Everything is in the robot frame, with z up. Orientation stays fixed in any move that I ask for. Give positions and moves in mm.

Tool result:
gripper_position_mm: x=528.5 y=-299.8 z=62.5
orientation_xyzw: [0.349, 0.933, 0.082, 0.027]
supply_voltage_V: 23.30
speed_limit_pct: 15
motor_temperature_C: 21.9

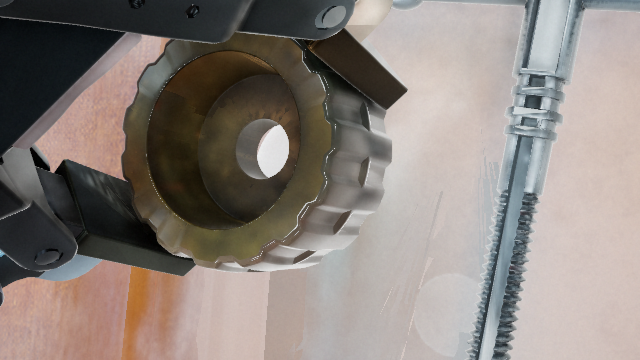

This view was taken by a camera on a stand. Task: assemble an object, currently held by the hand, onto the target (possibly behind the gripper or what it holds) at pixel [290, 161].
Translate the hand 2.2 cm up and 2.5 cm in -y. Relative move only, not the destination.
x=0.0 y=-25.0 z=22.0
